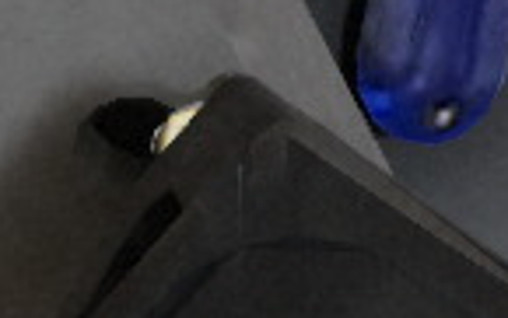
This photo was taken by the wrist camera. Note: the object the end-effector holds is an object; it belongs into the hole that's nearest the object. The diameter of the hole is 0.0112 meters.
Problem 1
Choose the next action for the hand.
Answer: Swing the object's back end 4 deg left and 2 deg toward the camera, pivoting on its leading end. Shift the object 5.9 mm left and 2.7 mm away from the camera. Then guide it straight in.

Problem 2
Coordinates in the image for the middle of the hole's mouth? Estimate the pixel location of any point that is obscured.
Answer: (138, 152)

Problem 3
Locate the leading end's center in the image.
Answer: (211, 142)

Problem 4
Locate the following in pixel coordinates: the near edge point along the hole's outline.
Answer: (147, 97)

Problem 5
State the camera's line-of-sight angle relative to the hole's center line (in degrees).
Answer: 34 deg

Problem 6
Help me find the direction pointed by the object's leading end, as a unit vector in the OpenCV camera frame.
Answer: [0.00, -0.61, 0.80]

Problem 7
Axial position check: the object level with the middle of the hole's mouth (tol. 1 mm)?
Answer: Yes

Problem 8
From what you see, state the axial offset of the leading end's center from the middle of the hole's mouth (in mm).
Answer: 0.6 mm

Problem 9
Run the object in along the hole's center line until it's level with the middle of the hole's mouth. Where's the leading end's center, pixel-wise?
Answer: (212, 138)
